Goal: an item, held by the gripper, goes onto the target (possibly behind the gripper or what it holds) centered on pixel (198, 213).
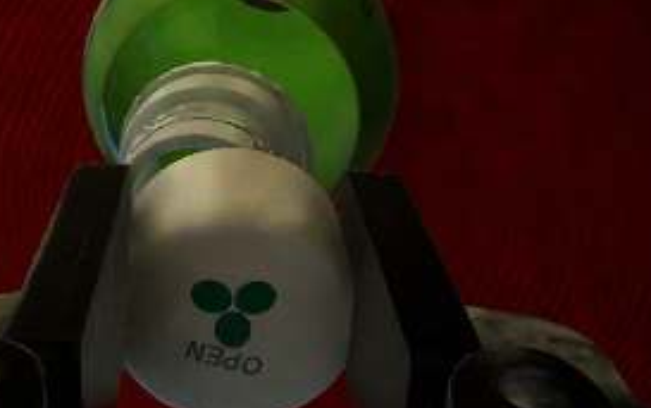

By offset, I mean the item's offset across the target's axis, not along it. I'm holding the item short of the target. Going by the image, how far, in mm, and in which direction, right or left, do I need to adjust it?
5.8 mm, left

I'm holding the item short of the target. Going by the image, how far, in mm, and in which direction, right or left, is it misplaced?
5.8 mm, right

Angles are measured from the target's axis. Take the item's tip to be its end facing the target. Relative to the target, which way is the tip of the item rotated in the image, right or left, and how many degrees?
Left, 6.3 degrees

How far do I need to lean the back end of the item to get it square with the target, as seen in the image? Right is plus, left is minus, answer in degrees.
-6.3°
